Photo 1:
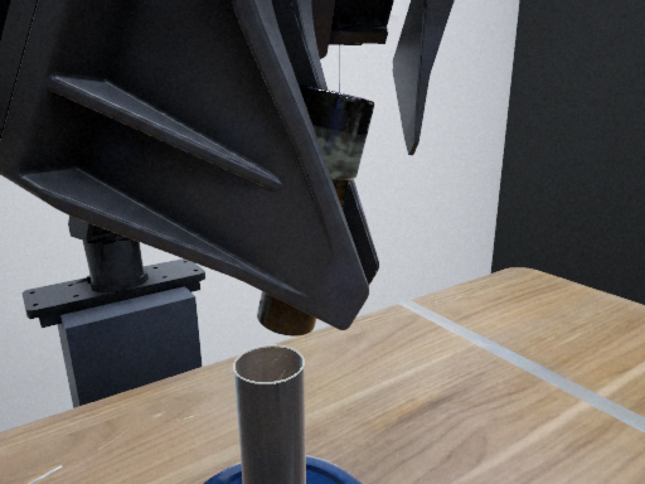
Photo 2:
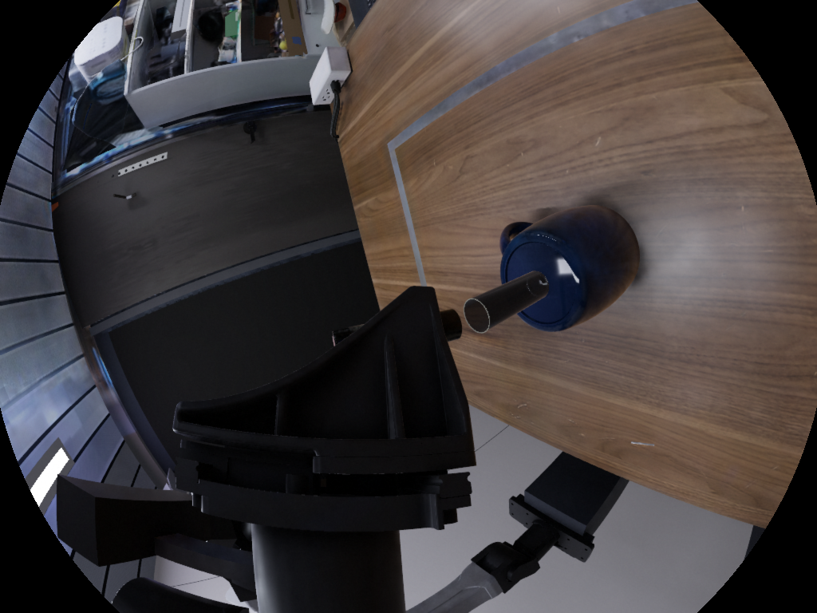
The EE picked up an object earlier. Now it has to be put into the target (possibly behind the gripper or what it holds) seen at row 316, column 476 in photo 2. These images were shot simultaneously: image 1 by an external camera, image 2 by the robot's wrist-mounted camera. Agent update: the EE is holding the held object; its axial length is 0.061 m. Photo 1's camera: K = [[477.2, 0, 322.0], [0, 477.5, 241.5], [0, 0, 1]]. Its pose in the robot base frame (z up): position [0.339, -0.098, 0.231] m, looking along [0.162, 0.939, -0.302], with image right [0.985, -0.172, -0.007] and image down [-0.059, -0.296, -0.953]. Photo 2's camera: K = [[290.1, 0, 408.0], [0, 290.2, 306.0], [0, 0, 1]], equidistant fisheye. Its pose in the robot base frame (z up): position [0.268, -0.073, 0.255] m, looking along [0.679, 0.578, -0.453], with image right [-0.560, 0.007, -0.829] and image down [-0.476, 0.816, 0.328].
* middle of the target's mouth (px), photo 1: [269, 362]
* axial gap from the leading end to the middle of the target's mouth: 9.5 mm
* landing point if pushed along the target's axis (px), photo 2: [468, 317]

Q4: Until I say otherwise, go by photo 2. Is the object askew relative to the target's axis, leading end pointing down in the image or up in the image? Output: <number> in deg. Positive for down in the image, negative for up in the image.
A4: +11

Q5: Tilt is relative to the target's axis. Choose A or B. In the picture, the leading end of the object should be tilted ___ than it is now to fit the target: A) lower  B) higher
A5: B
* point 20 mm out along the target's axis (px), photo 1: [265, 293]
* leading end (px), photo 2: [454, 323]
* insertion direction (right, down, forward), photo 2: [0.83, -0.33, 0.45]
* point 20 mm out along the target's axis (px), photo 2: [446, 330]
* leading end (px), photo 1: [285, 321]

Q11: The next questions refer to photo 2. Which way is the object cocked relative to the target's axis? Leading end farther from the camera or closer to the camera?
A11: closer

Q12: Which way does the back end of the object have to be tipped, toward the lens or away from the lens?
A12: Toward the lens
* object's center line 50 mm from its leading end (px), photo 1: [326, 137]

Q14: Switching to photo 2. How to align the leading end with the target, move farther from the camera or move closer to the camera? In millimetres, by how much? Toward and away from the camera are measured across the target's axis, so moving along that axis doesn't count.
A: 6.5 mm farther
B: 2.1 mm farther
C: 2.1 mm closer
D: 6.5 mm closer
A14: D

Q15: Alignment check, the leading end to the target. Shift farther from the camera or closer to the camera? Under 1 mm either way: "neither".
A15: closer
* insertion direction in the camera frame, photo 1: [0.01, 0.95, 0.30]
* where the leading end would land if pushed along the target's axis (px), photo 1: [286, 352]

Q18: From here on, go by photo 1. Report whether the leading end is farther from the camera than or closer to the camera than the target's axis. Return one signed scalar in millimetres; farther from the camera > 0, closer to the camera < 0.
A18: +4.4
